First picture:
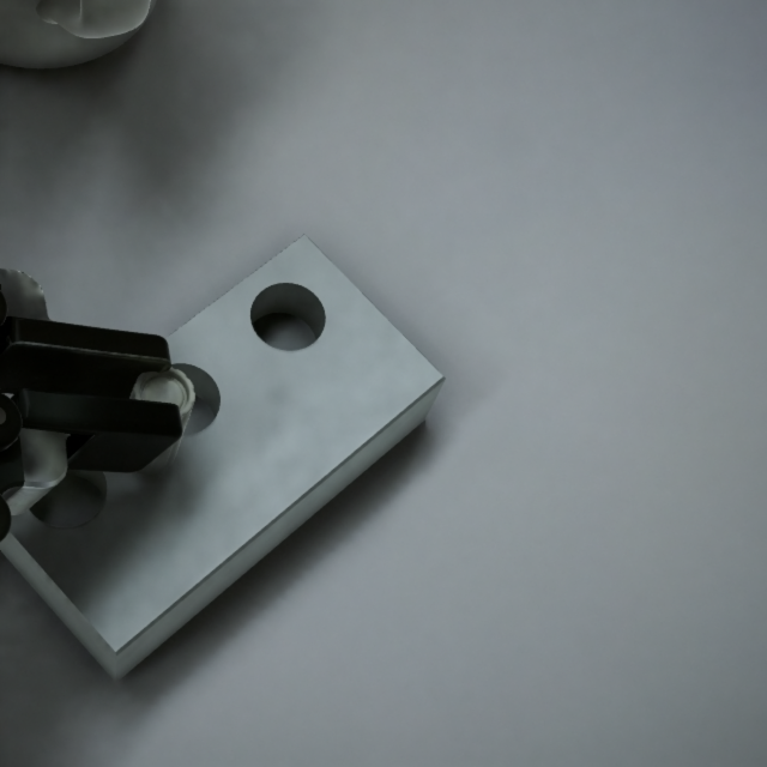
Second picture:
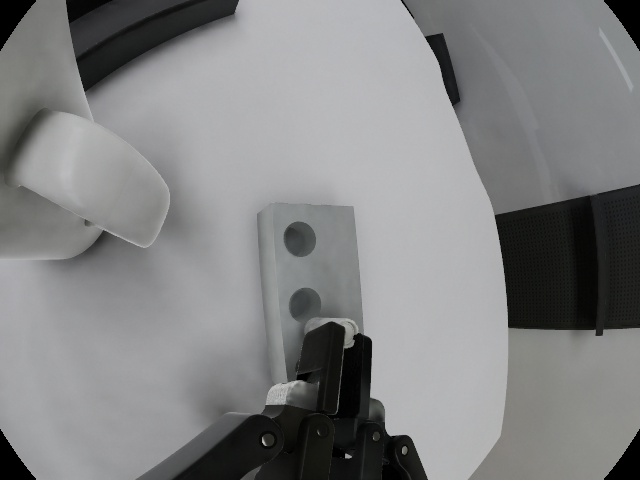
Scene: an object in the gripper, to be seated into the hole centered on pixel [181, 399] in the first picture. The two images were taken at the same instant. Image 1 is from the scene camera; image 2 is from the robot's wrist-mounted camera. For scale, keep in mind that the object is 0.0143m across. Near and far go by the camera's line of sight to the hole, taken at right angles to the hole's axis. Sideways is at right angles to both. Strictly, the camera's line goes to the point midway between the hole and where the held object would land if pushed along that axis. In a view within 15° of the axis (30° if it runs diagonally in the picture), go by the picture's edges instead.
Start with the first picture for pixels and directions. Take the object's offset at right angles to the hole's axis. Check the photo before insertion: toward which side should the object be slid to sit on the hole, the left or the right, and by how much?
The right, 7.0 mm
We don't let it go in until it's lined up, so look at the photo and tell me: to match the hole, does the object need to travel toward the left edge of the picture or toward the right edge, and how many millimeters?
Toward the right edge, 7.0 mm
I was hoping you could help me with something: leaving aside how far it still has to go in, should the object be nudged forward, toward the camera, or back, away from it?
back
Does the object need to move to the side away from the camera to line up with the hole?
Yes
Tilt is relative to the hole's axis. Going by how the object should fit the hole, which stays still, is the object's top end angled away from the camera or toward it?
The top end is angled 4.6 degrees away from the camera.
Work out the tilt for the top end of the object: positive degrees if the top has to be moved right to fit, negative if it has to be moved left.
-6.4°
